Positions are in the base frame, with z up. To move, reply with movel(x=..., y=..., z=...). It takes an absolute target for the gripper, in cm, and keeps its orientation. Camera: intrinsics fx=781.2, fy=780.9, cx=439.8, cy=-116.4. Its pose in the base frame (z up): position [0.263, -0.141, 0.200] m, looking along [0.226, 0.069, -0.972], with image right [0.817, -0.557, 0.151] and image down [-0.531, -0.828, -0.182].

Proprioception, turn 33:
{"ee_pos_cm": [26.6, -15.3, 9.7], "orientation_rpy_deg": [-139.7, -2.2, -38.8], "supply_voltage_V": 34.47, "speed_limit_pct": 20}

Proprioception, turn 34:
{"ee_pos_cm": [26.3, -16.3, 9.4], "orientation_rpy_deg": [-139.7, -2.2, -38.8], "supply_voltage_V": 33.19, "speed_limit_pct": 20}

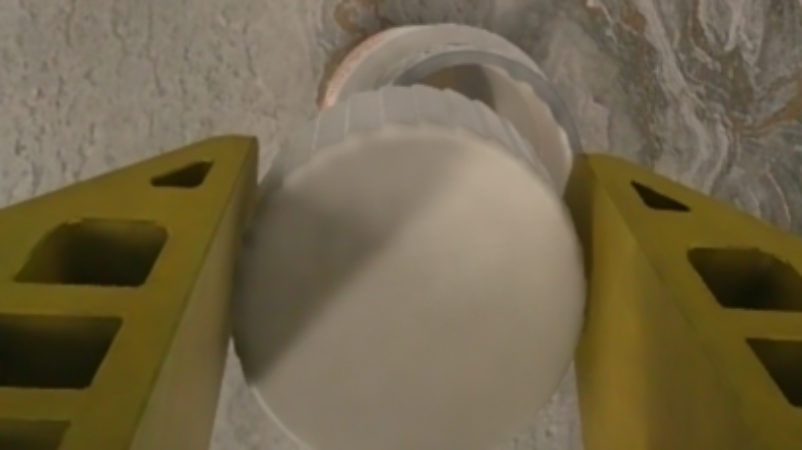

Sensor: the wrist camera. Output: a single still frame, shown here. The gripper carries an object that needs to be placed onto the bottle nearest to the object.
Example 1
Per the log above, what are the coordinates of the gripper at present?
[26.3, -16.3, 9.4]

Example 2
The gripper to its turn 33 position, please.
movel(x=26.6, y=-15.3, z=9.7)

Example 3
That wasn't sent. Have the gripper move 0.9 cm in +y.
movel(x=26.3, y=-15.4, z=9.4)

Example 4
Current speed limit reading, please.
20%

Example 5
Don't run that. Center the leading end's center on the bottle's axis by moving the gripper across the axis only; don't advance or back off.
movel(x=27.6, y=-16.4, z=9.4)
